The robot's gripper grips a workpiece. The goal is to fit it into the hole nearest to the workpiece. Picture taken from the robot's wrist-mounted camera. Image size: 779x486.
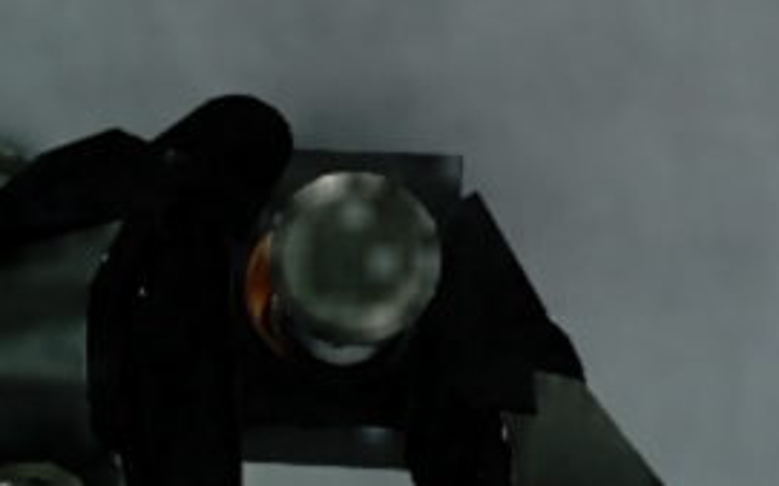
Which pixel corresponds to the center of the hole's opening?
(329,286)

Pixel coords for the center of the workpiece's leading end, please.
(342,312)

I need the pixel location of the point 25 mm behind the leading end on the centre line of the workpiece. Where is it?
(345,297)

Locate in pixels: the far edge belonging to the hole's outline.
(332,212)

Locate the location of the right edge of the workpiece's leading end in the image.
(414,315)

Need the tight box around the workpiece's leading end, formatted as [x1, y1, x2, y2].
[271, 241, 414, 384]

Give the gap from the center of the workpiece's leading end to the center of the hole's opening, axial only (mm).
4

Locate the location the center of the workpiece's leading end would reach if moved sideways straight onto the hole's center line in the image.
(329,278)

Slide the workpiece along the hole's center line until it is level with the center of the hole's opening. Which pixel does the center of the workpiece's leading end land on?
(342,320)

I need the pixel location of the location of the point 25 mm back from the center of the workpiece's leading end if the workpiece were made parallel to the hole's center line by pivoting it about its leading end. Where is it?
(346,253)

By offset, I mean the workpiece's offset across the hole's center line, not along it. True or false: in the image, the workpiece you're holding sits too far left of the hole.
False

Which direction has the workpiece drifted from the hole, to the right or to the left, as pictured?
It has drifted to the right.

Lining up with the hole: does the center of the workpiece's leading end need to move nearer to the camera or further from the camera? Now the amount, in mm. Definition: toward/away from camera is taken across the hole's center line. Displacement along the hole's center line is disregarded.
5 mm further

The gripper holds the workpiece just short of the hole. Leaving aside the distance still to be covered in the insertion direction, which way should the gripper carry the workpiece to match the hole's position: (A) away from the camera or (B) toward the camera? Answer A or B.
A

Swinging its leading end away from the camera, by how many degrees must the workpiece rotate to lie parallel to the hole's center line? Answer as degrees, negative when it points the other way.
-11

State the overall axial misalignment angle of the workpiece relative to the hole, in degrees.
11
